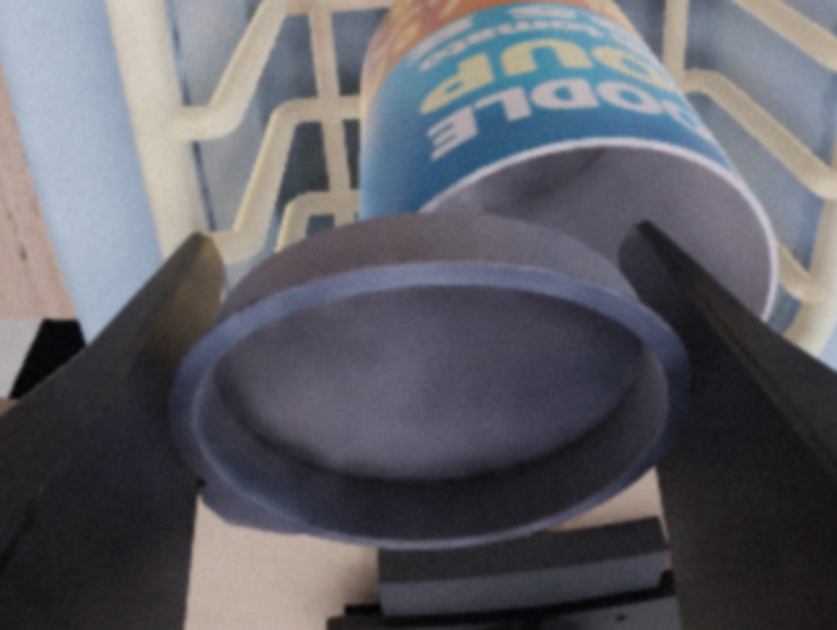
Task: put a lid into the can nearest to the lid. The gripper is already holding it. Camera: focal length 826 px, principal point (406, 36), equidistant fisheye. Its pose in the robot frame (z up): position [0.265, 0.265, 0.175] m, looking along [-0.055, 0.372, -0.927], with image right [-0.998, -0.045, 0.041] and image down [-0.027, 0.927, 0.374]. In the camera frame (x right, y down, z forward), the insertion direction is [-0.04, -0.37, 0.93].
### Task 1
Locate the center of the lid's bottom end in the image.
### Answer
(428, 370)
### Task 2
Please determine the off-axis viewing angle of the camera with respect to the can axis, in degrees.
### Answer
44°
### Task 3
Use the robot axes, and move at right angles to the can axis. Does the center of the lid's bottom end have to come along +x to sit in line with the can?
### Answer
no
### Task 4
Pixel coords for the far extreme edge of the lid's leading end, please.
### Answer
(463, 473)
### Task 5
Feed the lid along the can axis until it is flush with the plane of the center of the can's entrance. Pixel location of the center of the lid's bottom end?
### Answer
(426, 339)
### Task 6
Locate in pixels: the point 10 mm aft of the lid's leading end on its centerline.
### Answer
(432, 431)
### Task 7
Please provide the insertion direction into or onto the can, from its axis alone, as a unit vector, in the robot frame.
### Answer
[0.00, 0.00, -1.00]
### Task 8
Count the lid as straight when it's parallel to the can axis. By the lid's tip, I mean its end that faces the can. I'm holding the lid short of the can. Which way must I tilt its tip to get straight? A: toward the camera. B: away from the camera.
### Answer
B
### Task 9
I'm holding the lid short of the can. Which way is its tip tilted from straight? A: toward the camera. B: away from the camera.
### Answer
A
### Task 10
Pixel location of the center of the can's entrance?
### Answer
(576, 325)
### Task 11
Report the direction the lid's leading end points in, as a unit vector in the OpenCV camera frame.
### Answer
[-0.03, -0.50, 0.87]
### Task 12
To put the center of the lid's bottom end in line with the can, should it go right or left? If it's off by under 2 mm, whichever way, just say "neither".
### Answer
right
